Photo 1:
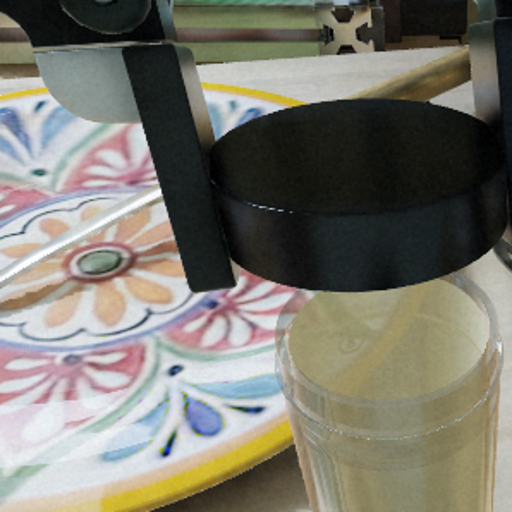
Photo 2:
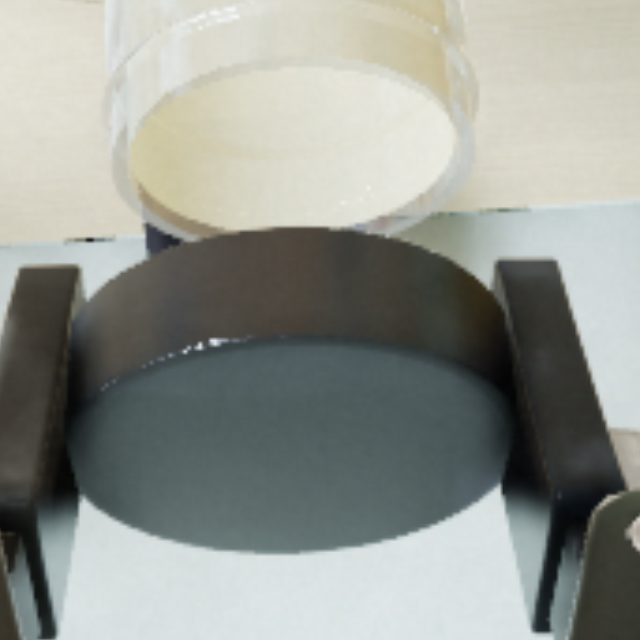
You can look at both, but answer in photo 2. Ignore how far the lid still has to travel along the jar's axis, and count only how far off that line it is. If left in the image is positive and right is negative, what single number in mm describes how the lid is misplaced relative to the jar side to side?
+2 mm
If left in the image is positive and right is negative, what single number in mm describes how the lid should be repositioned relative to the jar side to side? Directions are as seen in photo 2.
-2 mm
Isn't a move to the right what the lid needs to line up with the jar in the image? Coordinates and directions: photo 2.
Yes
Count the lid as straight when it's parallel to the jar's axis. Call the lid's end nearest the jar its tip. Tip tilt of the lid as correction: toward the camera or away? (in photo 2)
As correction, the tip should be tilted 8° toward the camera.
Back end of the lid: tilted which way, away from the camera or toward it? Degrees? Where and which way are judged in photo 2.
Toward the camera, 8°
